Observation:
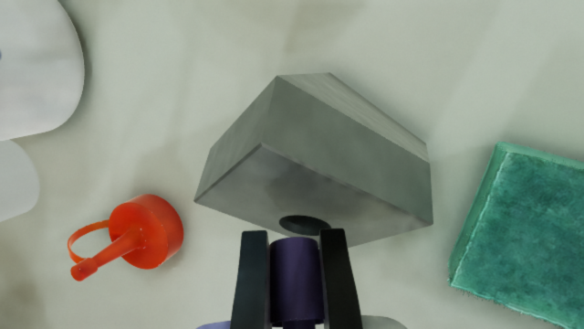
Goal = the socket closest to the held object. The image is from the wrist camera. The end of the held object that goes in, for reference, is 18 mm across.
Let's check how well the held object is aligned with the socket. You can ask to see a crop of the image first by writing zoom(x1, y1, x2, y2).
zoom(180, 119, 390, 329)
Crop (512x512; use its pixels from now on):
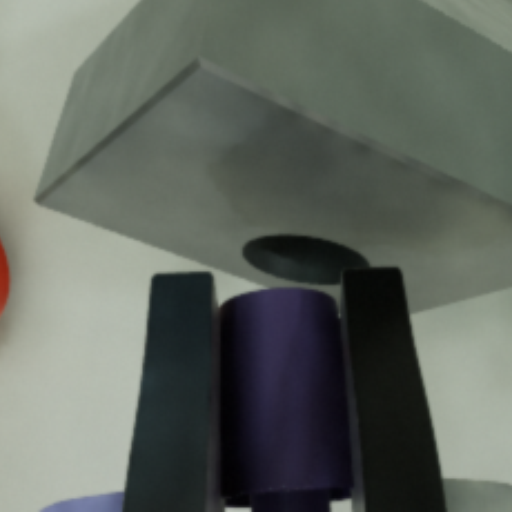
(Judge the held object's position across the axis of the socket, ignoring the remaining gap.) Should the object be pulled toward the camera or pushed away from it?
pushed
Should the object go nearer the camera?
No
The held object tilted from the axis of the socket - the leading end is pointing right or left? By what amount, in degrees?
12.2° left
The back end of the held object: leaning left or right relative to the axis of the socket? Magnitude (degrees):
12.2° right
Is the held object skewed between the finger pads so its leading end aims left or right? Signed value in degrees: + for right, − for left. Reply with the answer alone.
-1.8
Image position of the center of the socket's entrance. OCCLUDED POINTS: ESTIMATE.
(305, 261)
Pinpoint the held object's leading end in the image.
(277, 305)
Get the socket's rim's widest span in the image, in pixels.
130
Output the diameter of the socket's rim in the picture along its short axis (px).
47
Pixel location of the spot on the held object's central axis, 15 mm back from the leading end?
(285, 427)
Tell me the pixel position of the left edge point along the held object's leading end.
(217, 309)
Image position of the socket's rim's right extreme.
(370, 271)
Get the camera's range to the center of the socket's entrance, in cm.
12.6 cm
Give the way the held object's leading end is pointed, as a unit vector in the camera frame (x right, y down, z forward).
[-0.06, -0.86, 0.50]
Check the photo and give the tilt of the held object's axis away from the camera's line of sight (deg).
72.9
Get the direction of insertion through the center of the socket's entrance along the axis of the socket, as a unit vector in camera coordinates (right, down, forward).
[0.15, -0.85, 0.51]
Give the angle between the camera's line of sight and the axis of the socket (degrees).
69.2
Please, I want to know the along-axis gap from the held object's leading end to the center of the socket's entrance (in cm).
1.0
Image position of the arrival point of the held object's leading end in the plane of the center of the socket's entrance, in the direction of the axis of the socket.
(288, 233)
